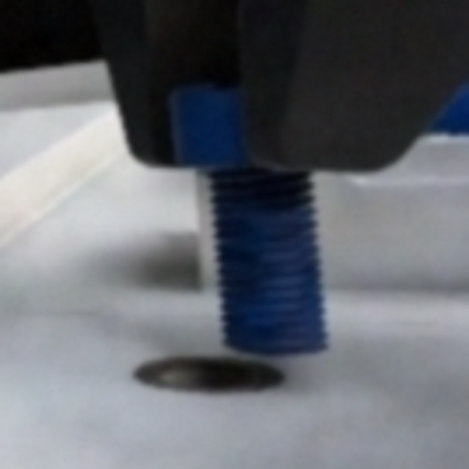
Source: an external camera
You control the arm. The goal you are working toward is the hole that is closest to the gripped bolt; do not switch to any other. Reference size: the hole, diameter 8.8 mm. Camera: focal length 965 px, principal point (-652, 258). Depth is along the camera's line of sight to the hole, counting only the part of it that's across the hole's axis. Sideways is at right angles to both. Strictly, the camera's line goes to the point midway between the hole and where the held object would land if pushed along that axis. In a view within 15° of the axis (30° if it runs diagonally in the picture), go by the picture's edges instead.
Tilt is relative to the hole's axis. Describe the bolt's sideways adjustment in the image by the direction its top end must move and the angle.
Right, 2°
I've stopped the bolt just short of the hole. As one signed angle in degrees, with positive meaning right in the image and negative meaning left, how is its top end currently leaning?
-2°
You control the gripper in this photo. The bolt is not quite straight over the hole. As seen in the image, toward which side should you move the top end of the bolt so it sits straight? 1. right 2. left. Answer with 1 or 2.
1
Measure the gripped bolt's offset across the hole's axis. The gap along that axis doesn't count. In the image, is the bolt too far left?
No
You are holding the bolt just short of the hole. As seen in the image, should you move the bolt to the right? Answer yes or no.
No
